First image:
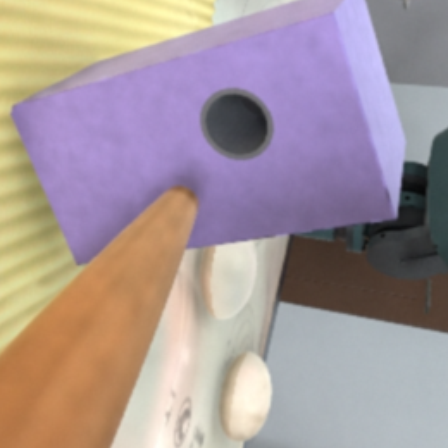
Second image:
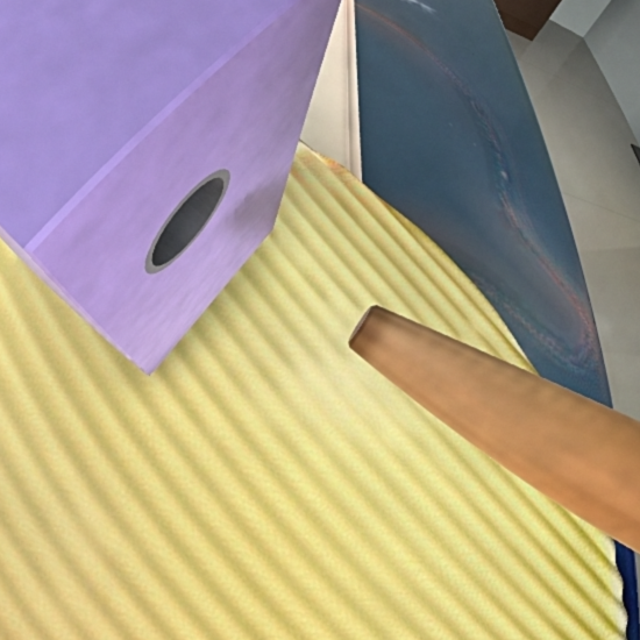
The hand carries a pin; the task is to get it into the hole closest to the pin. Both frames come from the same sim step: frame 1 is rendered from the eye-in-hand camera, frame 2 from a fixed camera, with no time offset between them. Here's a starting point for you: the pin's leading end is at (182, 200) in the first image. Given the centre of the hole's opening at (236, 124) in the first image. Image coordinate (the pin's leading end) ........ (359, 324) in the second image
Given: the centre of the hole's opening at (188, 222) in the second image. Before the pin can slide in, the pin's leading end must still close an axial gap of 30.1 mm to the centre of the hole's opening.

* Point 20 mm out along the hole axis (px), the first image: (209, 156)
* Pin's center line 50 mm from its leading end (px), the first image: (61, 387)
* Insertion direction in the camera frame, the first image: [0.31, -0.32, 0.90]
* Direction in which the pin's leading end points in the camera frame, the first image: [0.28, -0.38, 0.88]
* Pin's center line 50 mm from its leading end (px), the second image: (596, 462)
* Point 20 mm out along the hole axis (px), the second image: (293, 303)
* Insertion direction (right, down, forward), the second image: [-0.80, -0.59, 0.10]
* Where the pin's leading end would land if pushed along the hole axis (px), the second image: (210, 210)
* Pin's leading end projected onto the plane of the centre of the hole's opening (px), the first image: (226, 146)

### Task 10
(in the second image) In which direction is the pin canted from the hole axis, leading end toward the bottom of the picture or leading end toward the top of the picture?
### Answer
Down

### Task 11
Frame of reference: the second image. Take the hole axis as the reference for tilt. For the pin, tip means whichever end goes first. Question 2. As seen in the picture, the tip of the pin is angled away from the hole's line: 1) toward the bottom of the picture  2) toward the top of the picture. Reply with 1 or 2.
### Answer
1

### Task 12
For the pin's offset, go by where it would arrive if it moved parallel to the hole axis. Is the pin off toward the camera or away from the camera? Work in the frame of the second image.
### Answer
away from the camera

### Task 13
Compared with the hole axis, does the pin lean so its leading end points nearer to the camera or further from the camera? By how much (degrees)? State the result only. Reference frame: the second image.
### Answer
Nearer, 1°

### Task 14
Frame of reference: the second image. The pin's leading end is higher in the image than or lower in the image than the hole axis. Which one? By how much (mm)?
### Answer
Higher, 4 mm

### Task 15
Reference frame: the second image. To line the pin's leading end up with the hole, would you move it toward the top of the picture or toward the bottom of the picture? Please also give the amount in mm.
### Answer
Down, 4 mm
